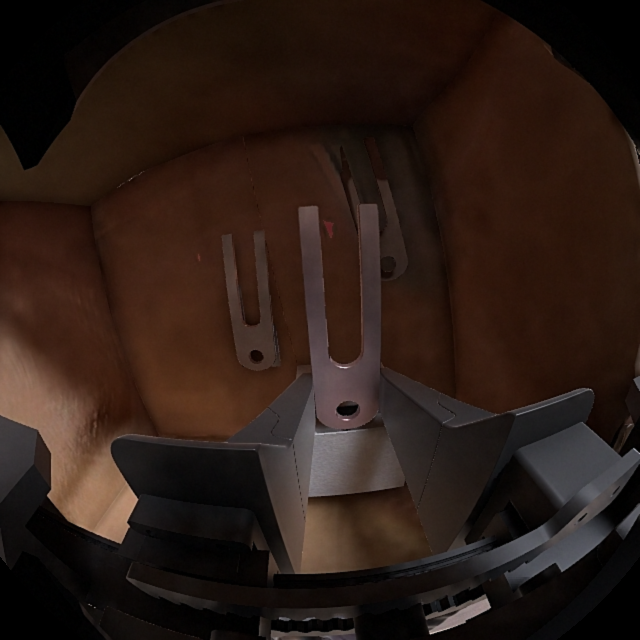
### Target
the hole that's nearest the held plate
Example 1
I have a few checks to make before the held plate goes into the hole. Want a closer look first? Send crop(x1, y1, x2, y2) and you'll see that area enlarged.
crop(140, 180, 530, 570)
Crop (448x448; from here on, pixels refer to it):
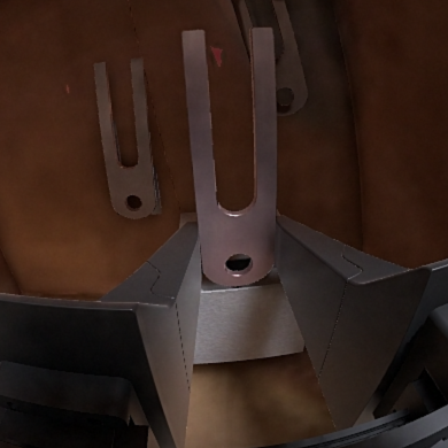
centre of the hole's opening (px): [232, 265]
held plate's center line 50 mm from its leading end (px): [234, 152]
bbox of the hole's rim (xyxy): [195, 256, 271, 274]
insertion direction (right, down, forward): [0.08, 0.96, 0.28]
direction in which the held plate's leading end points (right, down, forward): [0.07, 0.95, 0.29]
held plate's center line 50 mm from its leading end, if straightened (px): [232, 152]
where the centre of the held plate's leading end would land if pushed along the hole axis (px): [238, 285]
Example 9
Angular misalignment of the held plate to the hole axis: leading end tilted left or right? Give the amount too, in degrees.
left, 1°
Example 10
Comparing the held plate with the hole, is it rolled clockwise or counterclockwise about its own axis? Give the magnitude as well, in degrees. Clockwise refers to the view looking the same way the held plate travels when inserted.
counterclockwise, 1°
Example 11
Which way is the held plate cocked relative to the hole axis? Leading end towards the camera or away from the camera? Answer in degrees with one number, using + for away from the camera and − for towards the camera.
1
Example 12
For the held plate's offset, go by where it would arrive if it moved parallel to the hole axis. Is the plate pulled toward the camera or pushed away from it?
pulled
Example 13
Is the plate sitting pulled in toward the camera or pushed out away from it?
Pulled in toward the camera, 13.4 mm.
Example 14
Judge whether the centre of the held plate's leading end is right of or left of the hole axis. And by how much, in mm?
right, 1.9 mm
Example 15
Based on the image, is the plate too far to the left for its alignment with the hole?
No
